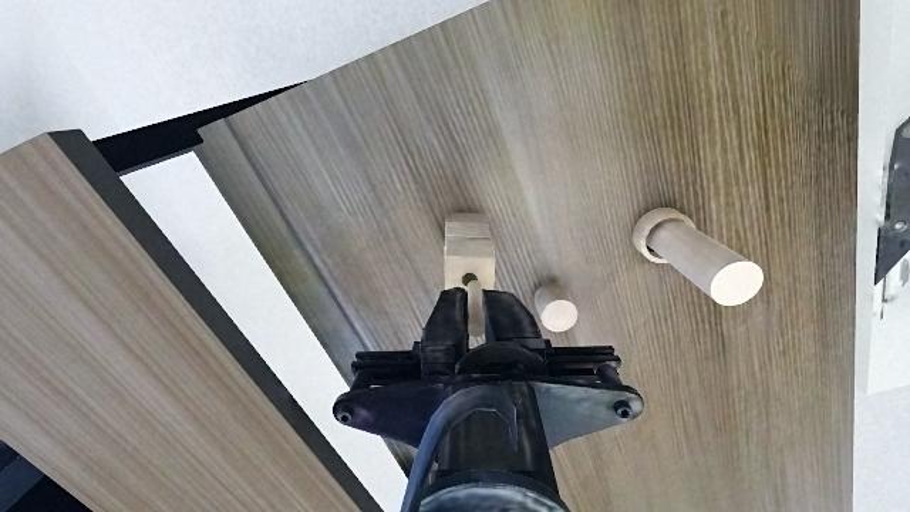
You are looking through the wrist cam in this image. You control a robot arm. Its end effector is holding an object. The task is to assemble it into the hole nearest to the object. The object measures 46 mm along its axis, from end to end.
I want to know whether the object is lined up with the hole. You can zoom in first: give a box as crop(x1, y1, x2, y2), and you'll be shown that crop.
crop(430, 200, 580, 350)
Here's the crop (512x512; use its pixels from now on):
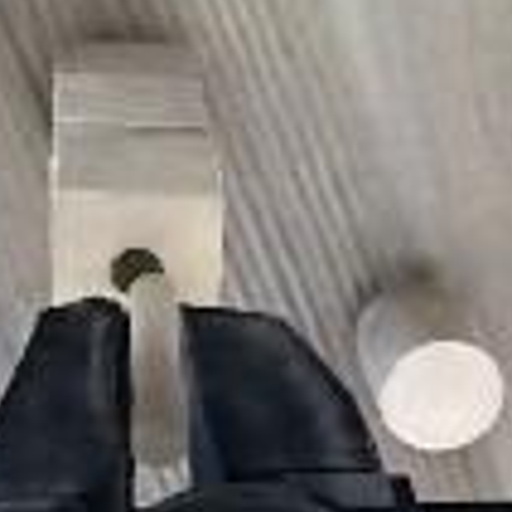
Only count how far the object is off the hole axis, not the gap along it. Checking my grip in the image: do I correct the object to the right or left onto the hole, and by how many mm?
Left, 2.5 mm
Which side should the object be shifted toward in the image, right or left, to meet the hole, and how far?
Left, 2.5 mm
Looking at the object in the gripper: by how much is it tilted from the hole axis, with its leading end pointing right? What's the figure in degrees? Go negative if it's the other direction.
1
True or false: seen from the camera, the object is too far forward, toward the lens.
False
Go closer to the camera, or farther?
Closer.
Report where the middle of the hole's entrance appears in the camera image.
(137, 273)
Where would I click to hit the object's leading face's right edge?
(178, 294)
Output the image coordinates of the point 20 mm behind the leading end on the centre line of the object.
(155, 351)
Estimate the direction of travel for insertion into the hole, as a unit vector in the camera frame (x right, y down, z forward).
[0.00, -0.40, 0.92]
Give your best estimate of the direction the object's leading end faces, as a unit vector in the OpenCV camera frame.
[0.03, -0.35, 0.94]
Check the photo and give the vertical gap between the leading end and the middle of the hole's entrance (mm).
4.0
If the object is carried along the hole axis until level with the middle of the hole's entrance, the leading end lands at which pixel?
(152, 284)
